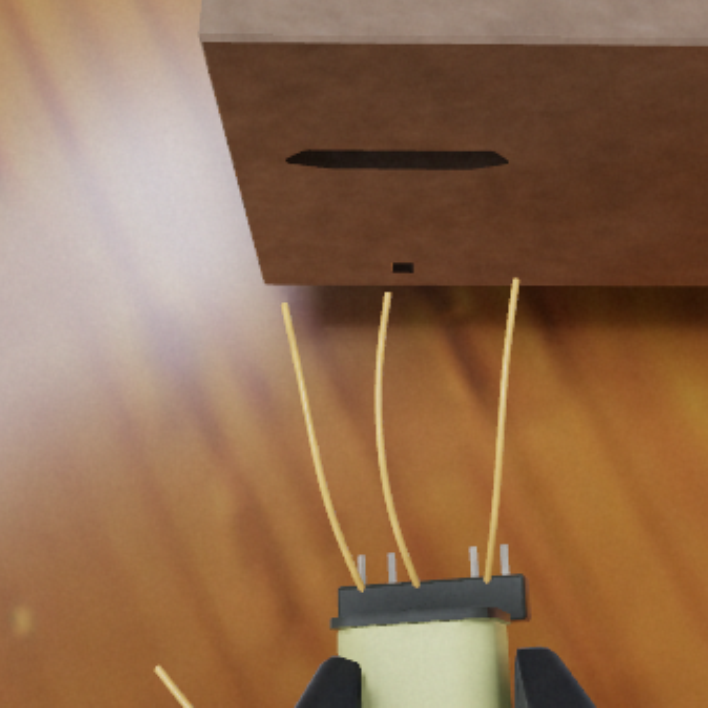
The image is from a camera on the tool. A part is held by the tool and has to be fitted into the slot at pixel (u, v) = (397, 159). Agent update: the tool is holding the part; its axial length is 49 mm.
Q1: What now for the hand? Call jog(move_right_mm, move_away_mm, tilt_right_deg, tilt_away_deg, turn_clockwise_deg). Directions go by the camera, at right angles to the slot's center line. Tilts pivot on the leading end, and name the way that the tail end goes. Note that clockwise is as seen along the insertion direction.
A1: jog(-0.4, 9.9, -3, -9, 0)
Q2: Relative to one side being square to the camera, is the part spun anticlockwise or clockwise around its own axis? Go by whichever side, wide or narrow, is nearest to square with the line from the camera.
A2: Anticlockwise
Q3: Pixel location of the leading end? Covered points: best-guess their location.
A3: (398, 290)
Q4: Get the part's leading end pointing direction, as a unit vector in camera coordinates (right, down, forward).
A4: [-0.06, -0.95, 0.30]
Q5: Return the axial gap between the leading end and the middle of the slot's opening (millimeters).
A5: 21 mm
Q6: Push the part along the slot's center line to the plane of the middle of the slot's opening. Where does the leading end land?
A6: (402, 105)
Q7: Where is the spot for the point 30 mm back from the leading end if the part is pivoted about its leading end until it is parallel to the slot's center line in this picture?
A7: (392, 616)
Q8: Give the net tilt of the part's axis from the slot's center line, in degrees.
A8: 10 deg
